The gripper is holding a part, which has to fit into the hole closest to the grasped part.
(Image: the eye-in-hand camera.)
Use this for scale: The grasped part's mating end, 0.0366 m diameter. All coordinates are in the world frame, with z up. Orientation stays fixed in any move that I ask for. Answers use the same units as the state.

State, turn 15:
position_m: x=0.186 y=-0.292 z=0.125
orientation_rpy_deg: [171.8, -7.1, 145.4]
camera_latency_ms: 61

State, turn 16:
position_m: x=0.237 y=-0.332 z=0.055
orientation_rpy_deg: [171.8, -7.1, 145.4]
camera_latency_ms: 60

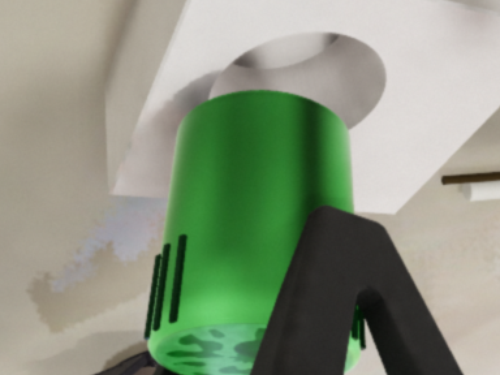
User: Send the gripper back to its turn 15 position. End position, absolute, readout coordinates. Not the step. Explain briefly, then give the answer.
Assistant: Now at x=0.237 y=-0.332 z=0.055
Move by x=-0.051 y=0.040 z=0.070
x: 0.237 - 0.051 = 0.186
y: -0.332 + 0.040 = -0.292
z: 0.055 + 0.070 = 0.125
Answer: x=0.186 y=-0.292 z=0.125

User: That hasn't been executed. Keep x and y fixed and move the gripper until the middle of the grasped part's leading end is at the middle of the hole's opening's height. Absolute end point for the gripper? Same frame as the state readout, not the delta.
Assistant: x=0.237 y=-0.332 z=0.044

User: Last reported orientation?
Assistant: [171.8, -7.1, 145.4]
